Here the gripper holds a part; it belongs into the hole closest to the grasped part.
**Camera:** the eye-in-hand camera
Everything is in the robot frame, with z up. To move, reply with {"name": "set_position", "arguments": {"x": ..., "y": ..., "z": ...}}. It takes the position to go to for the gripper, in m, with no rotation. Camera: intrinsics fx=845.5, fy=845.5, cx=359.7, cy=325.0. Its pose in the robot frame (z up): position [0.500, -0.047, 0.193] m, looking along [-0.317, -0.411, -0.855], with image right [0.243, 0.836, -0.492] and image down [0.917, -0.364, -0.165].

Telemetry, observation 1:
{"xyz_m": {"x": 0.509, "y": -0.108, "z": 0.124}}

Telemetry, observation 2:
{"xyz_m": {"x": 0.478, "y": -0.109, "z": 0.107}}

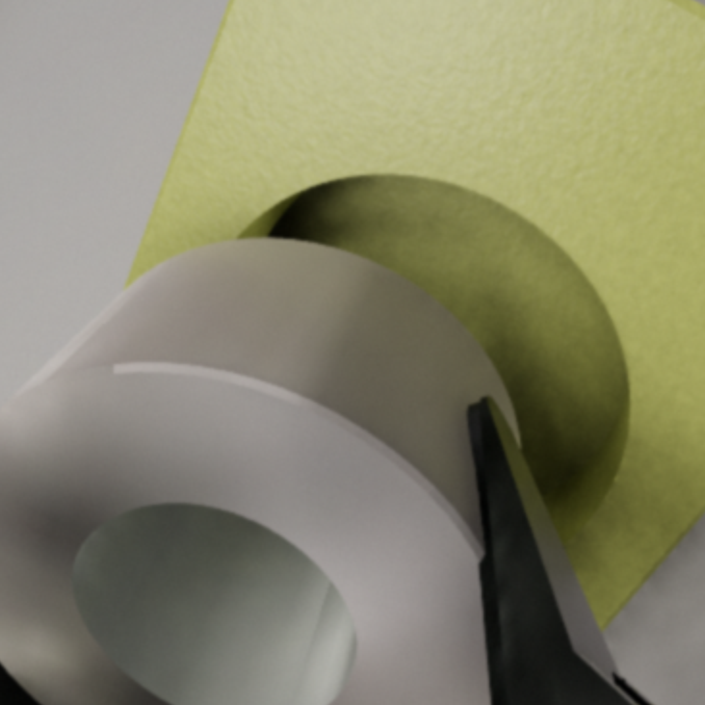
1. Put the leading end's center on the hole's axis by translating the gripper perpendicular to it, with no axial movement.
{"name": "set_position", "arguments": {"x": 0.479, "y": -0.095, "z": 0.106}}
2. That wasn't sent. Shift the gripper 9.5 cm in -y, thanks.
{"name": "set_position", "arguments": {"x": 0.478, "y": -0.204, "z": 0.107}}
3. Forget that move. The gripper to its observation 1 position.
{"name": "set_position", "arguments": {"x": 0.509, "y": -0.108, "z": 0.124}}
